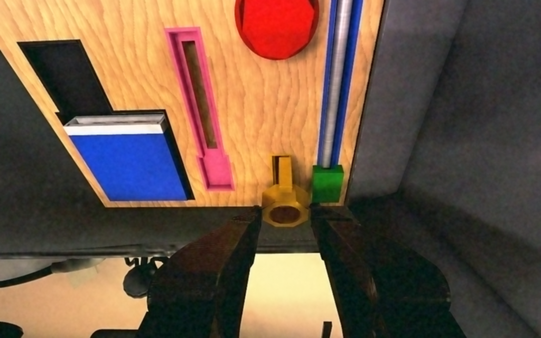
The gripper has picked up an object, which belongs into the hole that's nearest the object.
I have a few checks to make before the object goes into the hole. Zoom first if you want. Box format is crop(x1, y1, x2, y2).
crop(230, 120, 350, 240)
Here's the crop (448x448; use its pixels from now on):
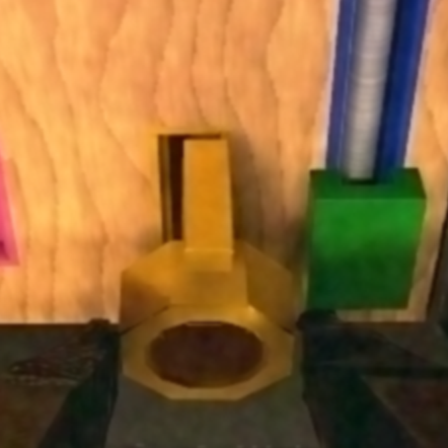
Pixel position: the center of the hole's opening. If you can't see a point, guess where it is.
(191, 223)
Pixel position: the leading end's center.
(203, 213)
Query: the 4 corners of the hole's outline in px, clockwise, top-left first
(159, 136), (218, 135), (218, 299), (167, 299)
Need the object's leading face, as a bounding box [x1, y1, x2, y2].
[181, 138, 228, 277]
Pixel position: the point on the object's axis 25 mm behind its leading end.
(206, 339)
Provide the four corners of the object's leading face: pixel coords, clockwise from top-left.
(183, 138), (228, 138), (220, 277), (181, 277)
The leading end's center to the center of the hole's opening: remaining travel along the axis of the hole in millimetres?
4 mm
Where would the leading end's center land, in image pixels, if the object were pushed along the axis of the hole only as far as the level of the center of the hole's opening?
(203, 197)
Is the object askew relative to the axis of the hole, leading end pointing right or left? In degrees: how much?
left, 0.6 degrees
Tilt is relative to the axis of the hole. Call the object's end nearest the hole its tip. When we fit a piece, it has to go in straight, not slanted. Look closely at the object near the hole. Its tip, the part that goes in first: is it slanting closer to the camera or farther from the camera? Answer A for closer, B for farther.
A
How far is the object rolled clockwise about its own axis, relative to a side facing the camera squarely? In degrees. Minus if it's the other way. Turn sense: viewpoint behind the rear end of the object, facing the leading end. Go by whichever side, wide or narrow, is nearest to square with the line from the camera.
2.3
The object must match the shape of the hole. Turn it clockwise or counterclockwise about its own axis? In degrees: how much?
counterclockwise, 1.9 degrees
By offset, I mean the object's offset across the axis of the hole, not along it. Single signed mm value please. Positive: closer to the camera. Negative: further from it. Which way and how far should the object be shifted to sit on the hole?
-6
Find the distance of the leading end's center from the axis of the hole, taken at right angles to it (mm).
6 mm
